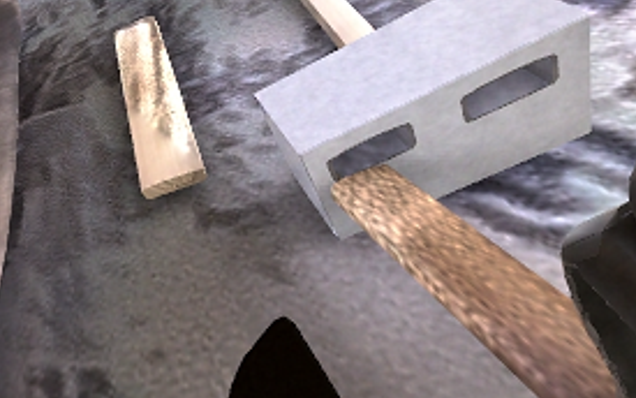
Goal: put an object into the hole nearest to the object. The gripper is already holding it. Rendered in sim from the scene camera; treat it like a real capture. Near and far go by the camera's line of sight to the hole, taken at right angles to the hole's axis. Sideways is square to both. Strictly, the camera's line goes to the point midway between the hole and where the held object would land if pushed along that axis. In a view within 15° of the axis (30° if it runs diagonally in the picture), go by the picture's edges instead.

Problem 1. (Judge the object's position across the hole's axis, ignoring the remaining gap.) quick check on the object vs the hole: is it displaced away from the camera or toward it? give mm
away from the camera, 4.5 mm

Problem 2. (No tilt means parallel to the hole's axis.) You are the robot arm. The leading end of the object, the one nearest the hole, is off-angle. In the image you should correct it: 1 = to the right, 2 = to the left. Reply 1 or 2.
1

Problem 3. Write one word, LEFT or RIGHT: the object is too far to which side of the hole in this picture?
LEFT

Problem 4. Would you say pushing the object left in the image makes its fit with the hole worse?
Yes

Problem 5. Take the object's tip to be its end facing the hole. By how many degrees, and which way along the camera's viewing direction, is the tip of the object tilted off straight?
2.0° away from the camera

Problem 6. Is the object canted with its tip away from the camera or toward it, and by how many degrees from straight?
Tip away from the camera, 2.0°

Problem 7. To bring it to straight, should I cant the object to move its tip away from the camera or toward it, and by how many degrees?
Tip toward the camera, 2.0°

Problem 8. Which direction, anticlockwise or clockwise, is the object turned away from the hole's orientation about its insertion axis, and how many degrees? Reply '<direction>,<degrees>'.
clockwise,13.6

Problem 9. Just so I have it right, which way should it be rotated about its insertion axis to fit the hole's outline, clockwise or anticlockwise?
Anticlockwise
